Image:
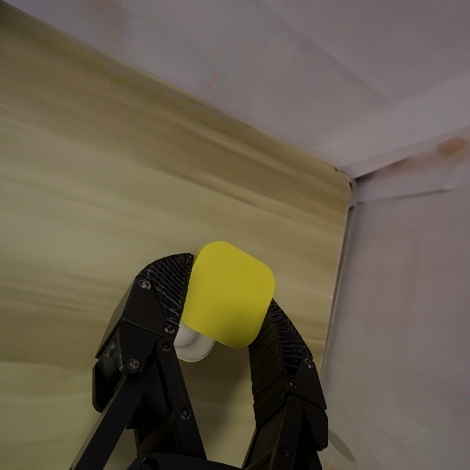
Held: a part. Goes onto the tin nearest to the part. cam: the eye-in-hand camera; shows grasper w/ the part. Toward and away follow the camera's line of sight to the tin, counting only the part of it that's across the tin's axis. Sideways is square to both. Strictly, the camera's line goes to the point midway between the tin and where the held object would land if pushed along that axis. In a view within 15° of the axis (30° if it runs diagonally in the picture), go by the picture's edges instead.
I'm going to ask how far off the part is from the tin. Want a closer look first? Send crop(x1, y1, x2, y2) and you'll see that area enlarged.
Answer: crop(140, 180, 380, 420)
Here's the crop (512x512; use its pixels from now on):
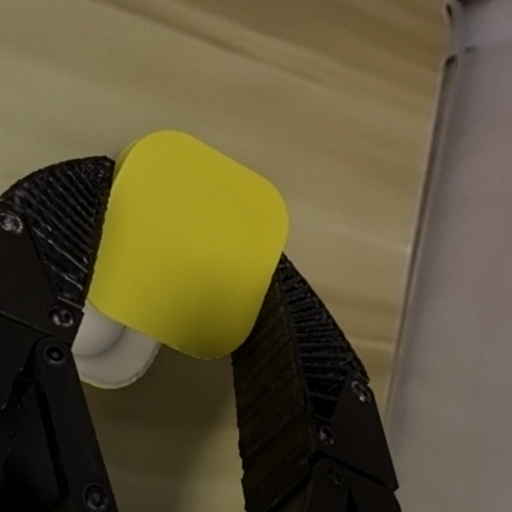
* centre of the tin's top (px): (102, 288)
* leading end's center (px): (177, 242)
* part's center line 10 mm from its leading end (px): (190, 242)
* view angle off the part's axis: 21.0 deg
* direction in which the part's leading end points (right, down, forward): [-0.39, 0.17, 0.90]
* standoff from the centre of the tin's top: 15.8 mm
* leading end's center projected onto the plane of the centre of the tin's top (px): (158, 234)

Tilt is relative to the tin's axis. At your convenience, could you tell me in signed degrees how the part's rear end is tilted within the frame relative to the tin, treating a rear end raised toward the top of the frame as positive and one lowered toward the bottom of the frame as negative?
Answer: +5.6°

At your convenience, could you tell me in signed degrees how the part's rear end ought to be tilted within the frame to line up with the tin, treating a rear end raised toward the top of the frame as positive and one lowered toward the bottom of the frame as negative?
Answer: -5.6°

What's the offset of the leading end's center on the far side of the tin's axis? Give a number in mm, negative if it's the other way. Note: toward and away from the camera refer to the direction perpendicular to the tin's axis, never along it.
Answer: 8.5

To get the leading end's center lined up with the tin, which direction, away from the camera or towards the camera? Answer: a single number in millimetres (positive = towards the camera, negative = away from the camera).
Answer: 8.5

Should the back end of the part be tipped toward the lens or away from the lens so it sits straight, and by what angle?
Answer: Away from the lens, 5.9°

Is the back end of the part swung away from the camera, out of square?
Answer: No
